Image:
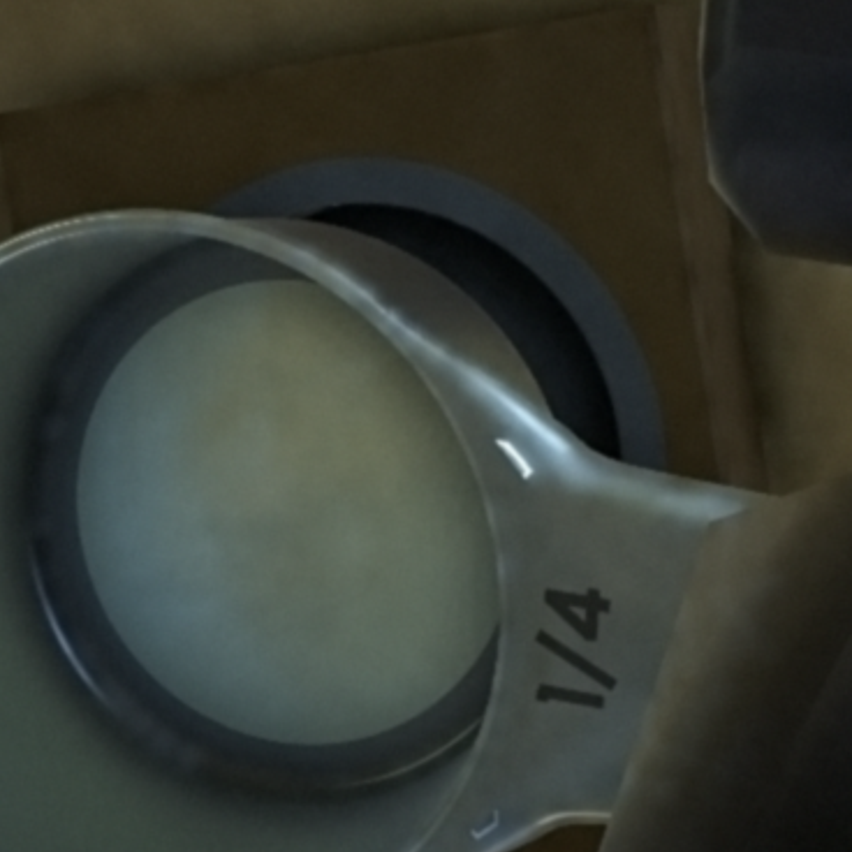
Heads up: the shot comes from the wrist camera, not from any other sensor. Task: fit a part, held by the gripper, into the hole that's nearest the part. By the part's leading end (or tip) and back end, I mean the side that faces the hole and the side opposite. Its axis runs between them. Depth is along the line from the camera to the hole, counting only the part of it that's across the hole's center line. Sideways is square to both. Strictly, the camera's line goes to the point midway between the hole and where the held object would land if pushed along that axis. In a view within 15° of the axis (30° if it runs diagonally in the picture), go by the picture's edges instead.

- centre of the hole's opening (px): [372, 460]

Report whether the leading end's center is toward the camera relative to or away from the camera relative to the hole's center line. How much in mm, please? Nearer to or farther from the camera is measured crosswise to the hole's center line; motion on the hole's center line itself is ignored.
toward, 8.9 mm
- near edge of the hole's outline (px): [588, 344]
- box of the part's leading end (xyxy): [30, 221, 576, 797]
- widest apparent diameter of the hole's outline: 516 px
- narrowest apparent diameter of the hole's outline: 474 px
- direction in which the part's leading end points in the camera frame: [0.19, -0.08, 0.98]
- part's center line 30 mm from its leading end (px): [123, 606]
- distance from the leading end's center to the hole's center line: 9.0 mm
